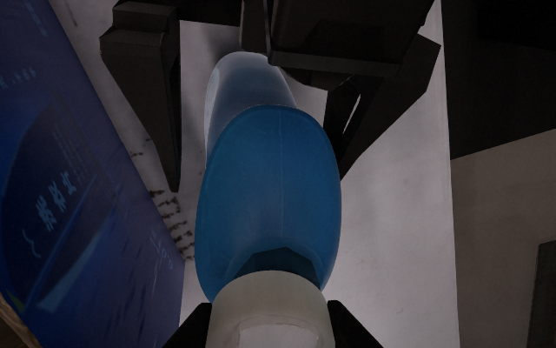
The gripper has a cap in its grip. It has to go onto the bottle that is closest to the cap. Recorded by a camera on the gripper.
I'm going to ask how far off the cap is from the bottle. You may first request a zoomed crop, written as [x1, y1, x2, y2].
[160, 158, 350, 348]
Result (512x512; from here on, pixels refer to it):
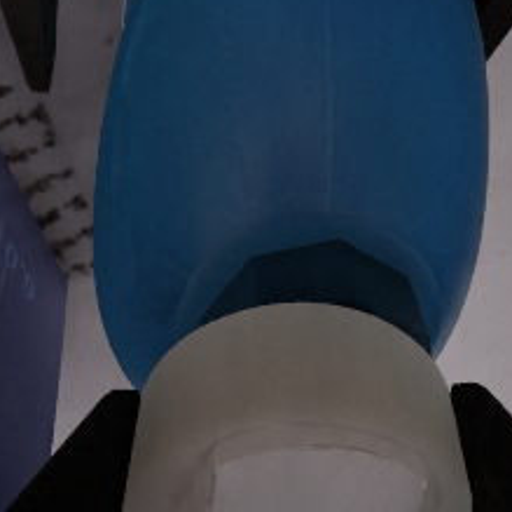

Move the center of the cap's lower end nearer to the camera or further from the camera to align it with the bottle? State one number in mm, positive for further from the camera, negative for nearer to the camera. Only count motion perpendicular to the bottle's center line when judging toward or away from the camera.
5

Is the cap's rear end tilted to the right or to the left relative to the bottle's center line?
left

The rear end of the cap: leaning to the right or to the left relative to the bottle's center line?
left

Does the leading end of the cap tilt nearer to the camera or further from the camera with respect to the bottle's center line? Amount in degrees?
1° nearer

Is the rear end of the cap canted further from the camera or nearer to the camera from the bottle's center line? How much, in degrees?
1° further

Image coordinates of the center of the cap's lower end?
(295, 425)

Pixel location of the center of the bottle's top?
(324, 397)

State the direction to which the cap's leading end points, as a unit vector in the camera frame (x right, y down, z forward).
[-0.04, -0.45, 0.89]

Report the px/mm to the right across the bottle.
9.1

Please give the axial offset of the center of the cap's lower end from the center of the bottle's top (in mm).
8

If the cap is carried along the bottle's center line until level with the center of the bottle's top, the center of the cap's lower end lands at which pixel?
(285, 366)
